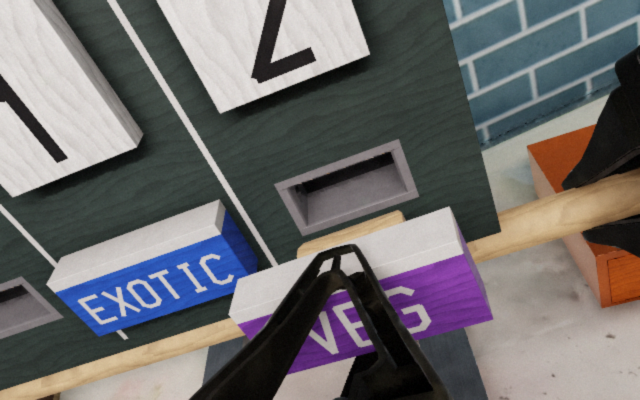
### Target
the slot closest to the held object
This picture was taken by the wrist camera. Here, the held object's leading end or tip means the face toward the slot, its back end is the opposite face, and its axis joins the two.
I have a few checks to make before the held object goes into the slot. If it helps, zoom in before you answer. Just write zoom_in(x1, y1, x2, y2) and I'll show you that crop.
zoom_in(230, 90, 460, 320)
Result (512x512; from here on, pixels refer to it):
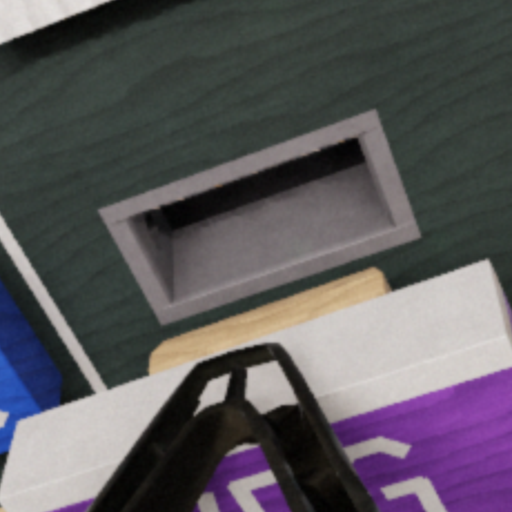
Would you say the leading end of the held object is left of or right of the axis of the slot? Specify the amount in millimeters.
1.2 mm right
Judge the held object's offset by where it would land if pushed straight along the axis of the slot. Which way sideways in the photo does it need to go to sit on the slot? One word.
left
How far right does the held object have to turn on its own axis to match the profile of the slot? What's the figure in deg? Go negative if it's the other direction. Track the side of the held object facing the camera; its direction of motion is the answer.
5
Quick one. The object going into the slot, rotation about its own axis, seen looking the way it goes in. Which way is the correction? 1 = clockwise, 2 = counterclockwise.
1
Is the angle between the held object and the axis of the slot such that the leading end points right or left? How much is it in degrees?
6° right
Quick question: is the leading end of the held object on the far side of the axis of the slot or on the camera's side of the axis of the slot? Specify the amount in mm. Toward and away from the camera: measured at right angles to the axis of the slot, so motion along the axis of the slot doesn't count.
8.1 mm to the far side
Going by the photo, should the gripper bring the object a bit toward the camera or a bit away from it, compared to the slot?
A bit toward the camera, 8.1 mm.
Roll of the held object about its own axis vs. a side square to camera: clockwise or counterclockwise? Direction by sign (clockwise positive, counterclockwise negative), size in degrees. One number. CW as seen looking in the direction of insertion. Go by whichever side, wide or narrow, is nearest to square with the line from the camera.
-24
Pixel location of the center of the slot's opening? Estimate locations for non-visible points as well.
(261, 223)
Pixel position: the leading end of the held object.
(285, 337)
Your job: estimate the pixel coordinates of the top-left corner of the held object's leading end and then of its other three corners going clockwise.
(159, 339), (376, 262), (414, 336), (203, 405)
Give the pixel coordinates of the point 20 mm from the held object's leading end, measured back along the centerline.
(285, 424)
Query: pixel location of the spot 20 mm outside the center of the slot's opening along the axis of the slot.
(271, 294)
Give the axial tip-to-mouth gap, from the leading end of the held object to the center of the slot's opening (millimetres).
21.7
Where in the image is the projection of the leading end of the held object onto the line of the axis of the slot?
(272, 300)
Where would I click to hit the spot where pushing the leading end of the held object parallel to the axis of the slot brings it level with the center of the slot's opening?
(273, 259)
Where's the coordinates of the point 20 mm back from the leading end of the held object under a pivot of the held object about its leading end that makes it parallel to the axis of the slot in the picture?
(299, 424)
